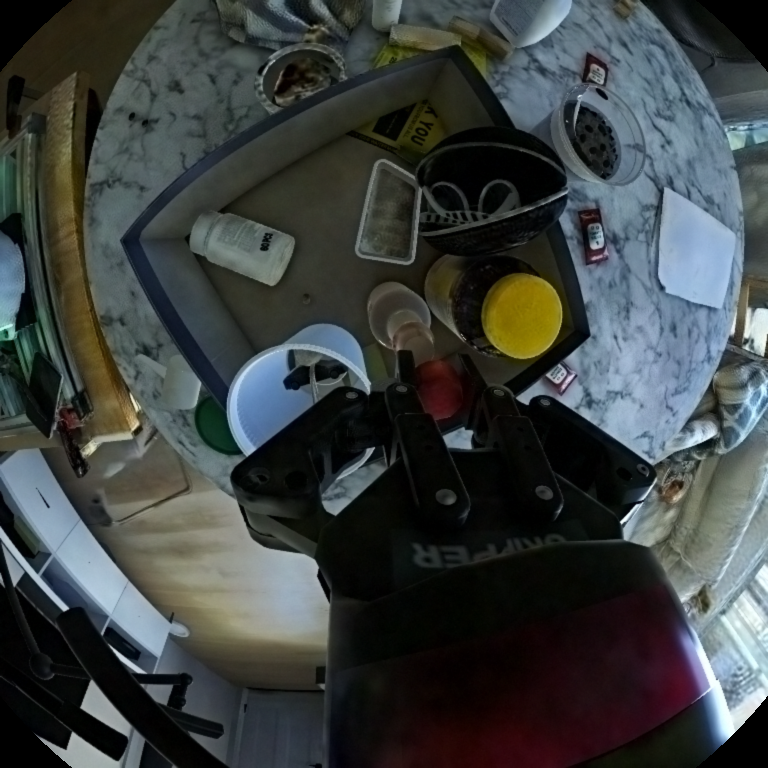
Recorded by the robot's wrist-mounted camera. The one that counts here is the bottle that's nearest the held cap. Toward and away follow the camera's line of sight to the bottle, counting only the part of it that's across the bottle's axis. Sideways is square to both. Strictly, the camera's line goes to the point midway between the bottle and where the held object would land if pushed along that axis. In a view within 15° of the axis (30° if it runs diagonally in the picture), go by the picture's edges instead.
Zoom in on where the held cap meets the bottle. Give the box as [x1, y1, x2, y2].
[380, 300, 500, 420]
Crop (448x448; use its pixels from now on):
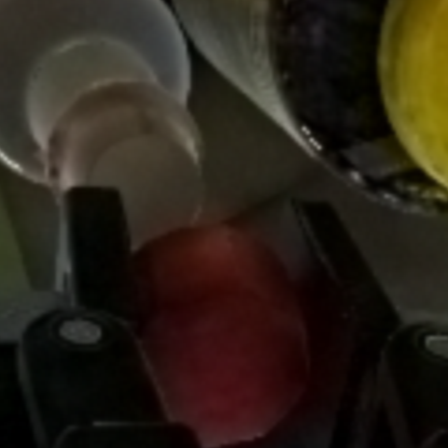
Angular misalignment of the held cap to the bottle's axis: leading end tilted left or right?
Right
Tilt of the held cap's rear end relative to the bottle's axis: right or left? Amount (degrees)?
Left, 9 degrees
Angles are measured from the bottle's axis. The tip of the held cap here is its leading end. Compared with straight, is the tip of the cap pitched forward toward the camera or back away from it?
The tip is pitched forward toward the camera.
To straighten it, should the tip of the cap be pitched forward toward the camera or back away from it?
The tip should be pitched back away from the camera.
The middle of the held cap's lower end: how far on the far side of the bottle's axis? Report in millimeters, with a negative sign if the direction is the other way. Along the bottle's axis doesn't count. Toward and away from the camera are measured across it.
+6.7
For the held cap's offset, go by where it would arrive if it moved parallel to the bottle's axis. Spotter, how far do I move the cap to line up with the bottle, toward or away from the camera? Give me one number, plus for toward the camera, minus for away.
+6.7 mm
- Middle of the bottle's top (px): (144,192)
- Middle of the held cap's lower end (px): (199,304)
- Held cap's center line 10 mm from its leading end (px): (210,351)
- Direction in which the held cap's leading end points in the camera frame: [-0.02, -0.58, 0.81]
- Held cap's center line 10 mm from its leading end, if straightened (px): (215,334)
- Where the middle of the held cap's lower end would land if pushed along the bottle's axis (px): (159,232)
